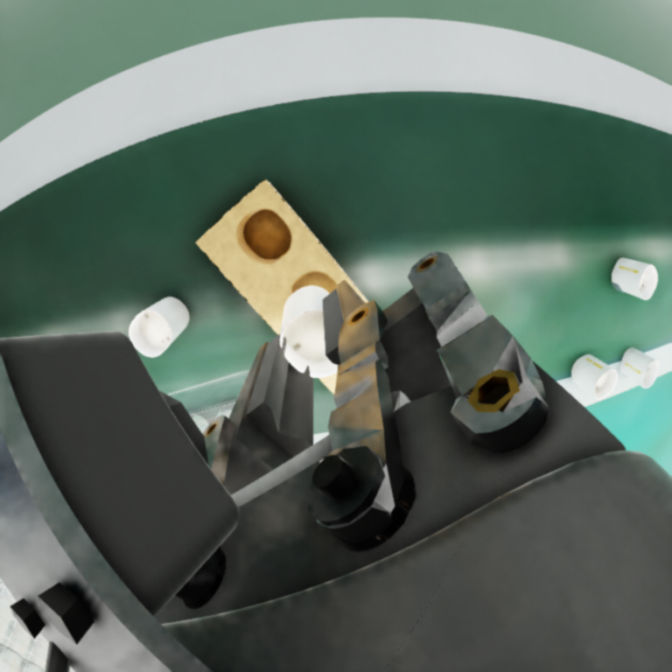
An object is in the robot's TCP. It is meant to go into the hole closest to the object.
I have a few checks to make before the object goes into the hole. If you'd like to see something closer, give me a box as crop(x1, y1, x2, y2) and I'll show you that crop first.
crop(260, 230, 370, 340)
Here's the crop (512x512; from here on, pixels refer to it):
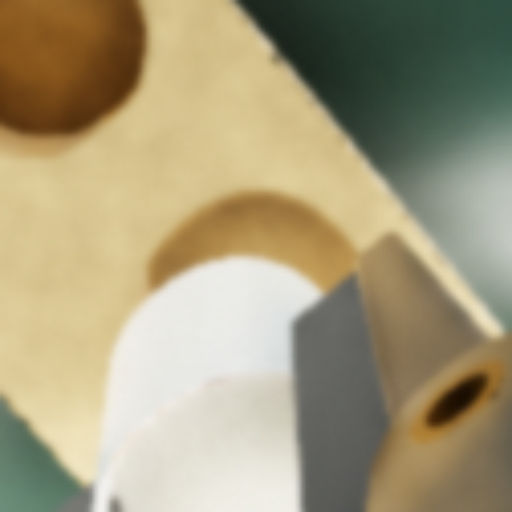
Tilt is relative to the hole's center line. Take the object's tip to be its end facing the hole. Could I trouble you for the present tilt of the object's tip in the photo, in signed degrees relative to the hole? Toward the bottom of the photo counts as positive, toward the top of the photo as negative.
-5°
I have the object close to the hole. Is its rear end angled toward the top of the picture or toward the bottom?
Bottom
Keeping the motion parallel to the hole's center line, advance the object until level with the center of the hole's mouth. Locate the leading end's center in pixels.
(247, 322)
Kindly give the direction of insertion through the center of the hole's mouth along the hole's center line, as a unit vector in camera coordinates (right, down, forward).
[-0.07, -0.34, 0.94]
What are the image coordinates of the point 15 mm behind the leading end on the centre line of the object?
(258, 446)
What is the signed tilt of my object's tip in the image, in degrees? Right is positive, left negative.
-2°
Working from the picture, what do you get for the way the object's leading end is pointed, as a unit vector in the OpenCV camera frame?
[-0.11, -0.41, 0.90]
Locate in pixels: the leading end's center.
(250, 391)
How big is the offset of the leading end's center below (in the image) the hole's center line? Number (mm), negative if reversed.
1
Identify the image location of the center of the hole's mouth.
(265, 318)
